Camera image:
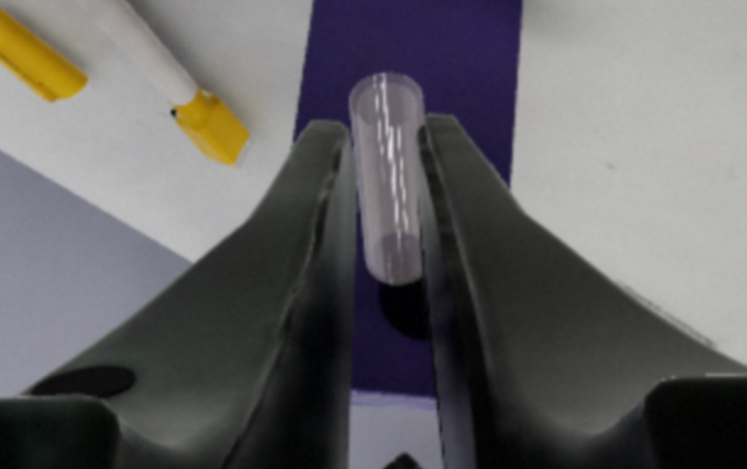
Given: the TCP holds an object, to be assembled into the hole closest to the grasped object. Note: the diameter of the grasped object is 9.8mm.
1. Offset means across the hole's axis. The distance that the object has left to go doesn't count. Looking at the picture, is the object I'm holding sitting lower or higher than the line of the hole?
higher
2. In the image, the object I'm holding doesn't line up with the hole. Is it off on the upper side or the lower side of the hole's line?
upper
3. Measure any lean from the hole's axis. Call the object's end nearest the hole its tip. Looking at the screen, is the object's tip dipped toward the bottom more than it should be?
Yes
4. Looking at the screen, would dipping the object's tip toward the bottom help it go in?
No
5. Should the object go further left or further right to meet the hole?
right
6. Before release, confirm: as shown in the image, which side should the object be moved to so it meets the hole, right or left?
Right
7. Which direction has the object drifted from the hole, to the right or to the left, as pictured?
It has drifted to the left.
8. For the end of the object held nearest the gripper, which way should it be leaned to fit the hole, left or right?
right
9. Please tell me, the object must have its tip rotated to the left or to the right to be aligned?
To the left.
